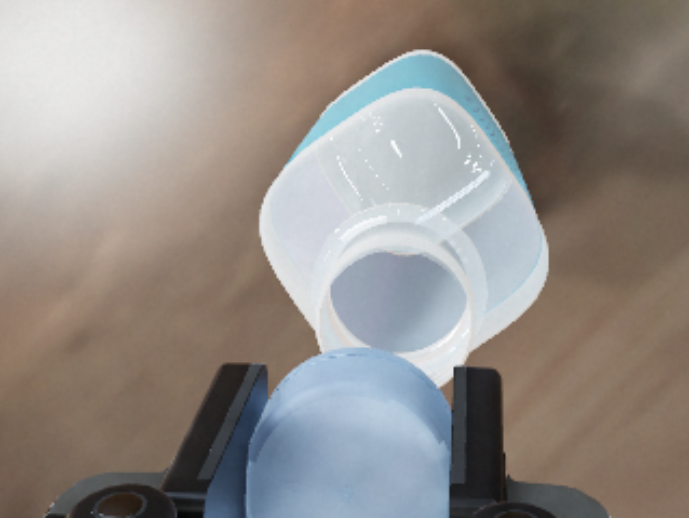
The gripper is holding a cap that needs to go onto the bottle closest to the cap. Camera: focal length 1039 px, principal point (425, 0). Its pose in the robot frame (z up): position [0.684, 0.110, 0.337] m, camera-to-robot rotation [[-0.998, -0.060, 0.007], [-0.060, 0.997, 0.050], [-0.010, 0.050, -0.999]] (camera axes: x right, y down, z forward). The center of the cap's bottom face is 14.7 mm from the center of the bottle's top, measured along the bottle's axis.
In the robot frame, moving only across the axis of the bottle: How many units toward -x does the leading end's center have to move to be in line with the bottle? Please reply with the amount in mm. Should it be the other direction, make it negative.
4
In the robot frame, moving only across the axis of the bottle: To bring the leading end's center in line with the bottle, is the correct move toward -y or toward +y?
-y
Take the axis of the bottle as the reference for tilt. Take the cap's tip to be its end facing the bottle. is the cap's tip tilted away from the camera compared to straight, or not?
yes
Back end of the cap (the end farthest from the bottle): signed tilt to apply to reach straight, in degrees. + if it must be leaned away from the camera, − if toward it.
4°
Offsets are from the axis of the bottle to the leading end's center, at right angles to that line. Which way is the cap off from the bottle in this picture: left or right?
left
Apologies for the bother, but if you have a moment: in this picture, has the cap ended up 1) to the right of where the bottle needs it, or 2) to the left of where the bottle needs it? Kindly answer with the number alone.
2
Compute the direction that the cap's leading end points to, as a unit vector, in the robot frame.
[-0.02, 0.07, -1.00]
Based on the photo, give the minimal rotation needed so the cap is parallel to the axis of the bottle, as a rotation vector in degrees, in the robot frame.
[-4, -1, 0]
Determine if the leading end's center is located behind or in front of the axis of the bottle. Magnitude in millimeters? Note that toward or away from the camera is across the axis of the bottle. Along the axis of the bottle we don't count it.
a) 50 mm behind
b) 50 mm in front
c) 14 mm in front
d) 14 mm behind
d
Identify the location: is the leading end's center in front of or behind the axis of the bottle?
behind
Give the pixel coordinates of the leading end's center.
(358, 447)
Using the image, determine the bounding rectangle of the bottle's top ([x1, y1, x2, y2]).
[315, 244, 475, 402]
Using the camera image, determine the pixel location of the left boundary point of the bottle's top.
(315, 312)
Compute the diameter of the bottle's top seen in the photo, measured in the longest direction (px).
161 px
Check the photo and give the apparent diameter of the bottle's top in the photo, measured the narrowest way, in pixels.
156 px
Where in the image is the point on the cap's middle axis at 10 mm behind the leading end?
(351, 475)
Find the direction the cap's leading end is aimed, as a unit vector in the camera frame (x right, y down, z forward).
[0.03, 0.02, 1.00]
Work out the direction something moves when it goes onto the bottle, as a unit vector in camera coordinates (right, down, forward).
[0.01, -0.05, 1.00]
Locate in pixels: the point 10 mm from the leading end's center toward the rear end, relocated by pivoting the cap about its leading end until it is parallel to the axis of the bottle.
(353, 480)
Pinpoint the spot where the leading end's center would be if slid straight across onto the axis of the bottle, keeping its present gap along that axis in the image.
(391, 358)
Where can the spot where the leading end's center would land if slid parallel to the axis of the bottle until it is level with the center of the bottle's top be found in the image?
(364, 404)
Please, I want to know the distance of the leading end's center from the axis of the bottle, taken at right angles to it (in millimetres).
15 mm
